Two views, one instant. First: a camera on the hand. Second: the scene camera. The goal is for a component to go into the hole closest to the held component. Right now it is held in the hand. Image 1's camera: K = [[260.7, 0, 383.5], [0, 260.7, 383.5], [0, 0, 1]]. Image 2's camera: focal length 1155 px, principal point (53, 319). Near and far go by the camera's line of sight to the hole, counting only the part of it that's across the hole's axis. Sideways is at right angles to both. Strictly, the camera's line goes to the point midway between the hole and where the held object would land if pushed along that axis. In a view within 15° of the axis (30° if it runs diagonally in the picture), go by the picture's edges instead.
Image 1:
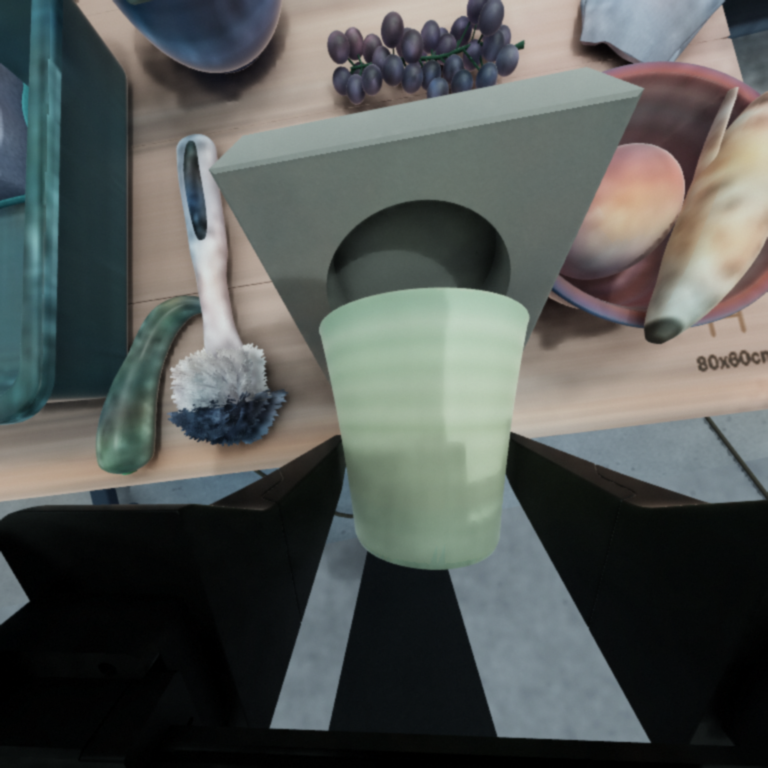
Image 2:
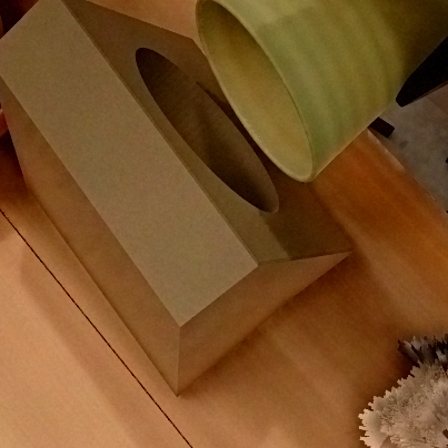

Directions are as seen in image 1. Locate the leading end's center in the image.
(418, 333)
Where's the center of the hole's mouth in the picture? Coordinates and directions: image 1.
(415, 300)
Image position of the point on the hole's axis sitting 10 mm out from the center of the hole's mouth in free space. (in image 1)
(417, 315)
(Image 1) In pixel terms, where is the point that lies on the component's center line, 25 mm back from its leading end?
(420, 393)
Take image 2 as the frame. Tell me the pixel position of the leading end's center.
(252, 91)
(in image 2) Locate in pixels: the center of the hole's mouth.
(209, 129)
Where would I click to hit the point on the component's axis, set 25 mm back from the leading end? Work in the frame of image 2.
(309, 56)
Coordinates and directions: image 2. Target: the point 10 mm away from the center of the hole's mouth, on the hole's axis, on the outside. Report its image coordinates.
(229, 111)
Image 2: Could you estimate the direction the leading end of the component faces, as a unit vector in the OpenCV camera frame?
[-0.85, 0.53, -0.02]
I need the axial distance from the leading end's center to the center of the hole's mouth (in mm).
21.4
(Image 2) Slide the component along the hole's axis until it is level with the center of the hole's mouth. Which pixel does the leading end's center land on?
(208, 129)
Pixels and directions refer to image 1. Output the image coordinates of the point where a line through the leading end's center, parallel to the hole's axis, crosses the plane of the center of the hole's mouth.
(415, 299)
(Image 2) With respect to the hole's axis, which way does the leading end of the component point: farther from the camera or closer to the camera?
Closer
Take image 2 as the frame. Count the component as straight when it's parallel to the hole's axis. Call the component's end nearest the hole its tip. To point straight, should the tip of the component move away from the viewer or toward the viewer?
away
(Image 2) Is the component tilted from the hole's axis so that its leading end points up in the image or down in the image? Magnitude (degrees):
9° up
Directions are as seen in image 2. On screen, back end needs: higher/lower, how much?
Higher, 9°
